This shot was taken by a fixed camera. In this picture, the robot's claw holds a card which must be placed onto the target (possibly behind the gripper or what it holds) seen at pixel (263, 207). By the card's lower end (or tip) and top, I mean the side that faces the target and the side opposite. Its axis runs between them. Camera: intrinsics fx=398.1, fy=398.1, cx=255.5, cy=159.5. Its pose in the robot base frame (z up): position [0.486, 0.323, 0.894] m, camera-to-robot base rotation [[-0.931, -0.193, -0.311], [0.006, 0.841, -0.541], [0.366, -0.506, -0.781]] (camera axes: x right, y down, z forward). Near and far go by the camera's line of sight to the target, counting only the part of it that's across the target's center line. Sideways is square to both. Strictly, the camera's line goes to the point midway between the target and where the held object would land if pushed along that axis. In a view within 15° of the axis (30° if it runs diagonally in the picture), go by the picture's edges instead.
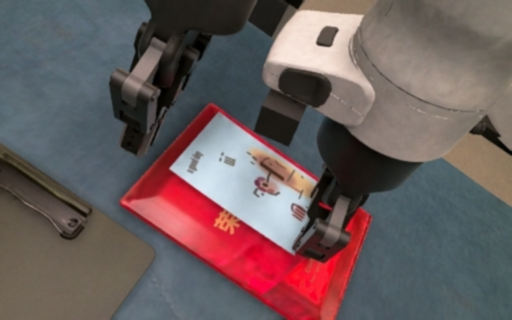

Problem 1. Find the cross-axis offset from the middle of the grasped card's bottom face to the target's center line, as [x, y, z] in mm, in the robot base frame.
[0.9, 15.7, 0.0]
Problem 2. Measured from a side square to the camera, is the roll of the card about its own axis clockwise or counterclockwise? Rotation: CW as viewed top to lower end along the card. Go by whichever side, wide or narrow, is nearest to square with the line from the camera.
Counterclockwise
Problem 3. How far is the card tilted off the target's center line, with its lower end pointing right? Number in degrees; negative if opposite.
0
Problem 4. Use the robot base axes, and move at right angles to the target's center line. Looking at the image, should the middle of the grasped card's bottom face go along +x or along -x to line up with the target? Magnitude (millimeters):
0.9 mm +x
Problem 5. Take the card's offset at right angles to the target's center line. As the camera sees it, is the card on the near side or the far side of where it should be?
the far side
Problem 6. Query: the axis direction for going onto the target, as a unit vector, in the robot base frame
[0.00, 0.00, -1.00]
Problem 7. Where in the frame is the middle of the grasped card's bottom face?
(267, 189)
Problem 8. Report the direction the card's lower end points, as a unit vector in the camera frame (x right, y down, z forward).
[-0.35, 0.50, 0.79]
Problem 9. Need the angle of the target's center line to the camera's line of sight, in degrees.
34
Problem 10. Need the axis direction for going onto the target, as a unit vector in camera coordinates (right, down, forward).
[-0.37, 0.51, 0.78]
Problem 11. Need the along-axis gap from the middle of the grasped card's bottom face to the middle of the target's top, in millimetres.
8.7
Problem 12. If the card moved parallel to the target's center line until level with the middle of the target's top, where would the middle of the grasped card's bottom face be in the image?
(264, 193)
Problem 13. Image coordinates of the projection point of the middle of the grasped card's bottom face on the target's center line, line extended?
(266, 203)
